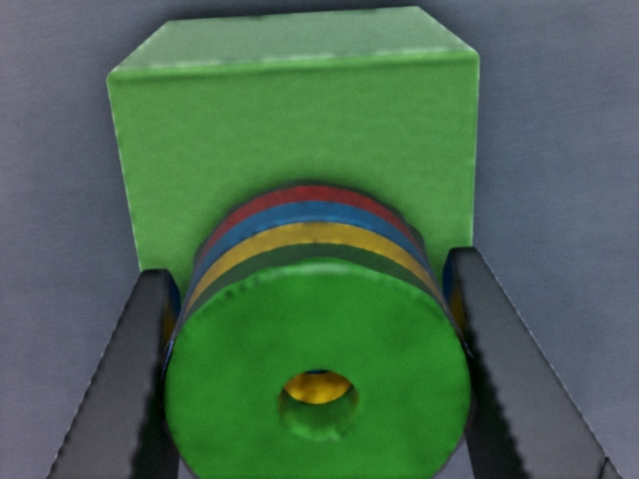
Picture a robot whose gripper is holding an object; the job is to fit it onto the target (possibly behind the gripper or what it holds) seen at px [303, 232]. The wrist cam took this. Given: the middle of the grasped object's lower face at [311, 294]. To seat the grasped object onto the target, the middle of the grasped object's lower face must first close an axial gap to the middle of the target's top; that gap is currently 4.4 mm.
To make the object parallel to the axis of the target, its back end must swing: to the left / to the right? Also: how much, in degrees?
0°
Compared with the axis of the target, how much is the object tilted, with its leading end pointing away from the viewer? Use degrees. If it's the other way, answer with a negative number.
2
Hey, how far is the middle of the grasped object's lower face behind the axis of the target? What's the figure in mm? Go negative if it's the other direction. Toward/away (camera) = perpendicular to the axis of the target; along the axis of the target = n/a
10.2
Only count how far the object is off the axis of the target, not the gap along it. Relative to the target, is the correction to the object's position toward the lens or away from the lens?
Toward the lens
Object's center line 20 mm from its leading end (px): [314, 354]
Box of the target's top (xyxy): [97, 49, 479, 383]
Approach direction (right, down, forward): [-0.03, -0.42, 0.91]
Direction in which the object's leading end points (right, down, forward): [-0.03, -0.39, 0.92]
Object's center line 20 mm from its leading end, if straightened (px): [314, 358]
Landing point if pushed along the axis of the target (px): [310, 282]
